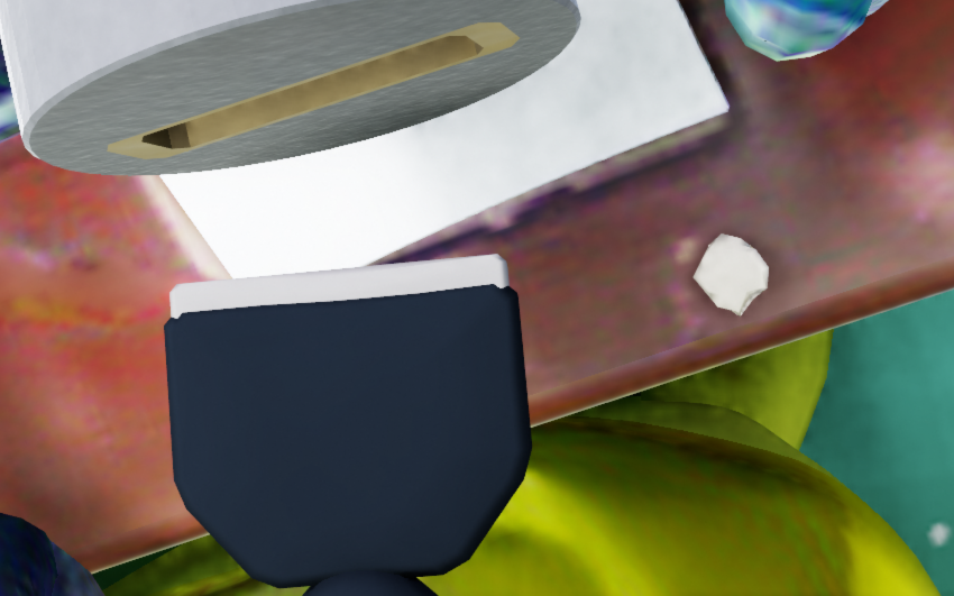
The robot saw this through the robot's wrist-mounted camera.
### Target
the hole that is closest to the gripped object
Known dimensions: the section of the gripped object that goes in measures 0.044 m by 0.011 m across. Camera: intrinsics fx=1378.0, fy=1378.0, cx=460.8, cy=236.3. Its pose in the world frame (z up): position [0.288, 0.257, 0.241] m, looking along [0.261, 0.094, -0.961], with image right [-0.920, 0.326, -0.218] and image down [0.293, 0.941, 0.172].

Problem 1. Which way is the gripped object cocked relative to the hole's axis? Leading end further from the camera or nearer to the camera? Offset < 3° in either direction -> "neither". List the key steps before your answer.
If it were straight, the gripped object would be seen about 83° from end-on
It's seen about 85° from end-on
Its back end leans 85 - 83 = 2° further from the camera, so its leading end points nearer to the camera
So: neither
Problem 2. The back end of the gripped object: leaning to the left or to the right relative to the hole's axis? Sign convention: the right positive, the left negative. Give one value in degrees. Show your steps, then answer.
Leading end at (340, 271)
30 mm back along its center line: (359, 512)
If it were straight, that would be at (396, 506)
The difference has a component of 37.3 px to the left
At about 8.14 px/mm, that's 37.3 / 8.14 = 4.6 mm
Its back end leans asin(4.6 / 30) = 9° that way, so its leading end points to the right
So: -9
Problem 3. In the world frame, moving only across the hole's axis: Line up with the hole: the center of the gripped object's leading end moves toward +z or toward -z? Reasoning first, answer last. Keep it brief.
Move to the right ≈ 1.5 mm, along [-0.94, 0.11, -0.33]
Move further from the camera ≈ 2.8 mm, along [0.35, 0.21, -0.91]
z: 1.5 × -0.33 + 2.8 × -0.91 = -3.0 mm
So: -z
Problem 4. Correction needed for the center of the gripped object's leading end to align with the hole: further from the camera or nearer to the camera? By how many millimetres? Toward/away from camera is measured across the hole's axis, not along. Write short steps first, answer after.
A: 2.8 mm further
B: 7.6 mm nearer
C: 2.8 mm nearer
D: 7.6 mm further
Leading end at (340, 271), hole at (310, 95)
Gap along the axis ≈ 23.7 mm
Pushed straight in, it lands at (297, 92)
Its miss has a component of 5.4 px nearer to the camera
Scale that way ≈ 1.93 px/mm
Offset = 5.4 / 1.93 = 2.8 mm
So: A
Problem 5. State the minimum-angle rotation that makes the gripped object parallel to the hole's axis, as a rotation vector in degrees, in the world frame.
[-2, -2, 9]
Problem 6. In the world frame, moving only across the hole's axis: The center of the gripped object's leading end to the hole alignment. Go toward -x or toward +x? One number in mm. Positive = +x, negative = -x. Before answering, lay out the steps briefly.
Move to the right ≈ 1.5 mm, along [-0.94, 0.11, -0.33]
Move further from the camera ≈ 2.8 mm, along [0.35, 0.21, -0.91]
x: 1.5 × -0.94 + 2.8 × 0.35 = -0.4 mm
So: -0.4
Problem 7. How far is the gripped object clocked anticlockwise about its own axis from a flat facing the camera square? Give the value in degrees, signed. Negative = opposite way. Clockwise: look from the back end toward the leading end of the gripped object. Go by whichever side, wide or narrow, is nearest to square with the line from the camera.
8
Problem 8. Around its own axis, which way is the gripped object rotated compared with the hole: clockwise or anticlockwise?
Clockwise
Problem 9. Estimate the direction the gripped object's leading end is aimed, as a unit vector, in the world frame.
[-0.18, -0.95, -0.26]
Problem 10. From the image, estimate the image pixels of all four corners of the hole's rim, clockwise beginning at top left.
(132, 139), (460, 31), (488, 51), (180, 150)
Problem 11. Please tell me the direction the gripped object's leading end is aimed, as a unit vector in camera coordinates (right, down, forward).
[-0.09, -0.99, 0.11]
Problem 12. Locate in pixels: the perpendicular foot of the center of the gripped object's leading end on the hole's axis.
(352, 271)
